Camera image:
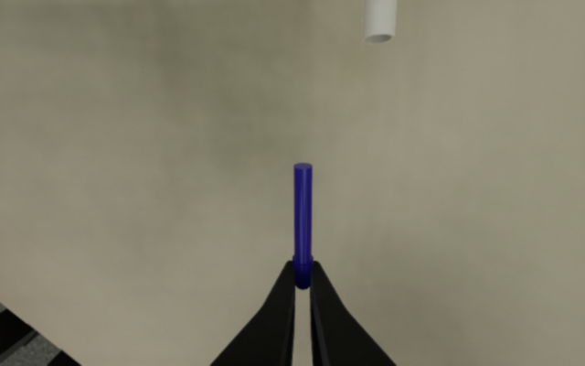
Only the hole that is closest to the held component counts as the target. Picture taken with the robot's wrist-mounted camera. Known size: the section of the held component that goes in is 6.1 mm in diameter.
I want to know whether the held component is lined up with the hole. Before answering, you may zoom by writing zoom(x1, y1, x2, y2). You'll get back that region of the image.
zoom(120, 0, 430, 310)
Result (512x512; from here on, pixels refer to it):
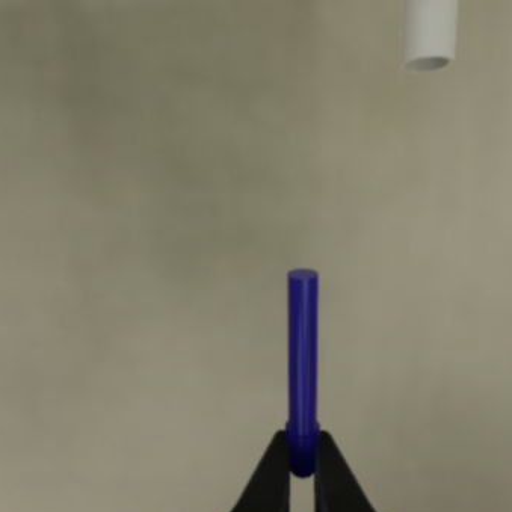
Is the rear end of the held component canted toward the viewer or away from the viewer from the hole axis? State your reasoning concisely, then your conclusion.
If it were straight, the held component would be seen about 98° from end-on
It's seen about 110° from end-on
Its rear end leans 110 - 98 = 12° away from the viewer, so its leading end points toward the viewer
Final answer: away
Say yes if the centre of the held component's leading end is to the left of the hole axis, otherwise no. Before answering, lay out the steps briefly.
Leading end at (302,273), hole at (426,64)
Gap along the axis ≈ 34.1 mm
Pushed straight in, it lands at (300,81)
Its miss has a component of 125.4 px to the left
Scale that way ≈ 6.09 px/mm
Offset = 125.4 / 6.09 = 20.6 mm
Final answer: yes
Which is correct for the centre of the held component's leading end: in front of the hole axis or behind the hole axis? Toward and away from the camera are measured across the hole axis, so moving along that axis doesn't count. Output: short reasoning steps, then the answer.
Leading end at (302,273), hole at (426,64)
Gap along the axis ≈ 34.1 mm
Pushed straight in, it lands at (300,81)
Its miss has a component of 8.3 px away from the viewer
Scale that way ≈ 1.82 px/mm
Offset = 8.3 / 1.82 = 4.6 mm
Final answer: behind
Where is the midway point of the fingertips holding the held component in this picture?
(302,448)
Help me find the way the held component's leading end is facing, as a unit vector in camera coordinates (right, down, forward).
[-0.02, -0.92, -0.40]
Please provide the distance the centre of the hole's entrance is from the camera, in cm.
8.1 cm
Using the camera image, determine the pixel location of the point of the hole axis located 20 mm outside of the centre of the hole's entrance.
(420,195)
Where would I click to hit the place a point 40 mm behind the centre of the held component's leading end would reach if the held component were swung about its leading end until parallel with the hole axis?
(304,460)
